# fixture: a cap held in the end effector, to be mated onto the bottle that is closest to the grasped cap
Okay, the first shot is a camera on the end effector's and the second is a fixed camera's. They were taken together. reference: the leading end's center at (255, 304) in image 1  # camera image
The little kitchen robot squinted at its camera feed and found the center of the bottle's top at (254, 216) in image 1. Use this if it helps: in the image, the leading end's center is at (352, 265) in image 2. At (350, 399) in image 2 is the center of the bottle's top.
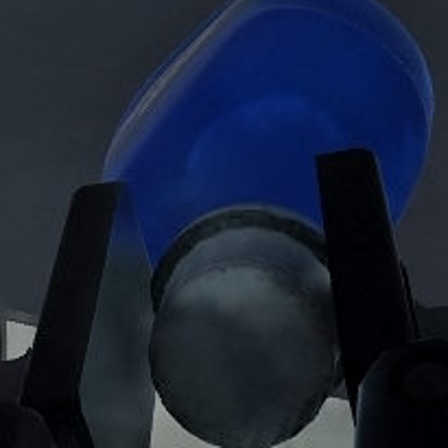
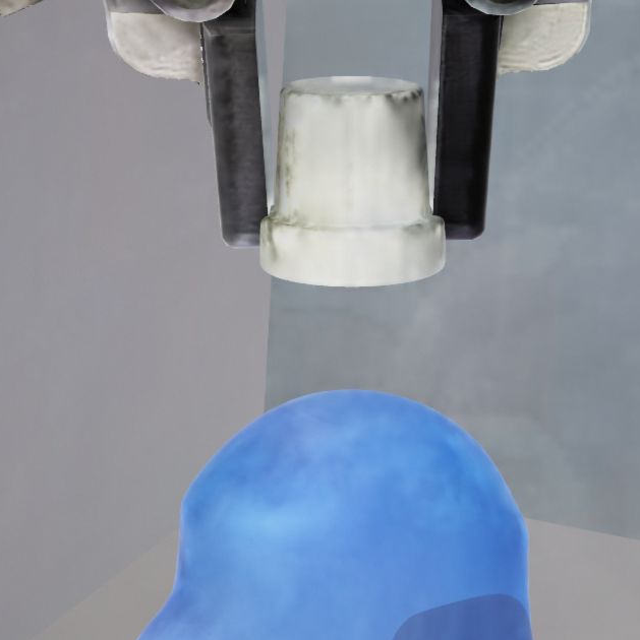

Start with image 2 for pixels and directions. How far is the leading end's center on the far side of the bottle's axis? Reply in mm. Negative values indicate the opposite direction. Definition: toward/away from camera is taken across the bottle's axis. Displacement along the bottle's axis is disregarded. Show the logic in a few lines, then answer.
Leading end at (352, 265), bottle at (350, 399)
Gap along the axis ≈ 21.8 mm
Pushed straight on, it lands at (343, 414)
Its miss has a component of 15.9 px nearer to the camera
Scale that way ≈ 2.25 px/mm
Offset = 15.9 / 2.25 = 7.1 mm
Answer: -7.1
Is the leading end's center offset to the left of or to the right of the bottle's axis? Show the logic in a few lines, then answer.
Leading end at (352, 265), bottle at (350, 399)
Gap along the axis ≈ 21.8 mm
Pushed straight on, it lands at (343, 414)
Its miss has a component of 5.5 px to the left
Scale that way ≈ 7.01 px/mm
Offset = 5.5 / 7.01 = 0.8 mm
Answer: left
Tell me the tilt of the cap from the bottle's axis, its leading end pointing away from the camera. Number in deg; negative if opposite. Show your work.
If it were straight, the cap would be seen about 75° from end-on
It's seen about 77° from end-on
Its back end leans 77 - 75 = 2° further from the camera, so its leading end points nearer to the camera
Answer: -2
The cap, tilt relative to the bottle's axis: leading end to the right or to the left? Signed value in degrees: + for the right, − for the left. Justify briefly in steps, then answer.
Leading end at (352, 265)
20 mm back along its center line: (352, 121)
If it were straight, that would be at (361, 122)
The difference has a component of 9.0 px to the left
At about 7.41 px/mm, that's 9.0 / 7.41 = 1.2 mm
Its back end leans asin(1.2 / 20) = 3° that way, so its leading end points to the right
Answer: 3
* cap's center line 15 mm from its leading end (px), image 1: (246, 335)
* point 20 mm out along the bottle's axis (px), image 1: (253, 243)
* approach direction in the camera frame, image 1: [0.08, -0.01, 1.00]
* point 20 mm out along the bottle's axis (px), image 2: (358, 265)
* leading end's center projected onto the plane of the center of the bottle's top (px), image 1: (256, 266)
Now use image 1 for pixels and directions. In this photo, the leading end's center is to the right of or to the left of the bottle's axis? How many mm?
right, 0.3 mm
